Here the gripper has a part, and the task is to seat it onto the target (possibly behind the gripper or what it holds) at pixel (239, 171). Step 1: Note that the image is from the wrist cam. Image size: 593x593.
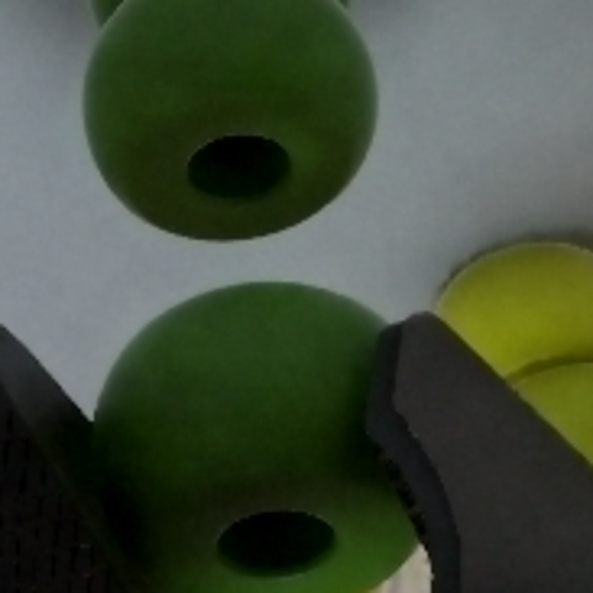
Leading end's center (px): (258, 360)
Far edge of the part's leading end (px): (269, 441)
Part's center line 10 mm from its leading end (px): (267, 455)
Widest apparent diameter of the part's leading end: 282 px
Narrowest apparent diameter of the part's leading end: 171 px
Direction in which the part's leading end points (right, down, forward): [-0.05, -0.66, 0.75]
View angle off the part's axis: 54°
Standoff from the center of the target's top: 24 mm
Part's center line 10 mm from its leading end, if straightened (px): (271, 457)
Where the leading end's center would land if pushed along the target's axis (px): (232, 159)
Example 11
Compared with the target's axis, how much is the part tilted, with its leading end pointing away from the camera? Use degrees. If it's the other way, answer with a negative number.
2
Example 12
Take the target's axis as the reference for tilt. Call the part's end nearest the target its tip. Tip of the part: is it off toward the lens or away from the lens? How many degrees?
Away from the lens, 2°
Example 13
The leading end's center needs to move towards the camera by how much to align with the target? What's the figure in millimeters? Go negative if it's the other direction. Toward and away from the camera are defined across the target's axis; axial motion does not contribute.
-2
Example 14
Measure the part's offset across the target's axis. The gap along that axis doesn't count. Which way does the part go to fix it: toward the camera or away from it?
Away from the camera, 2 mm.
